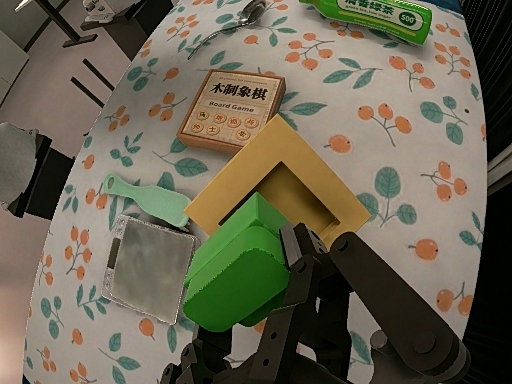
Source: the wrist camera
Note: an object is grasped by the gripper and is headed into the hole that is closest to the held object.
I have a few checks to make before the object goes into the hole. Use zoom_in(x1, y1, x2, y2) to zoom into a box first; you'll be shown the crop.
zoom_in(140, 90, 390, 340)
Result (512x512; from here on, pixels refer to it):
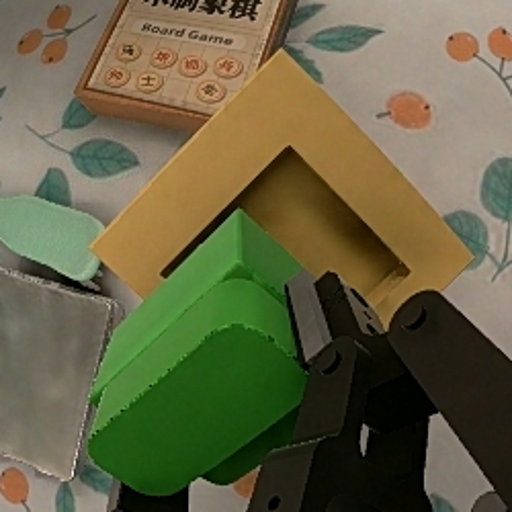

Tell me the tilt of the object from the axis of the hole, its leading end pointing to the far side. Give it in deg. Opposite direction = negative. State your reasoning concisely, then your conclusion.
If it were straight, the object would be seen about 25° from end-on
It's seen about 32° from end-on
Its tail end leans 32 - 25 = 7° to the far side, so its leading end points to the near side
=> -7

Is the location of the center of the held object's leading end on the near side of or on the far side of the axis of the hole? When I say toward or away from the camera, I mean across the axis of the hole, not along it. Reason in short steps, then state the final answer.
Leading end at (242, 331), hole at (287, 274)
Gap along the axis ≈ 20.1 mm
Pushed straight in, it lands at (242, 308)
Its miss has a component of 29.9 px to the far side
Scale that way ≈ 2.55 px/mm
Offset = 29.9 / 2.55 = 11.7 mm
=> far side
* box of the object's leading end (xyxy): [112, 206, 371, 429]
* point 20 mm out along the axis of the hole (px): (292, 294)
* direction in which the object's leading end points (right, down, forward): [0.00, -0.32, 0.95]
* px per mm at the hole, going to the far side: 2.6
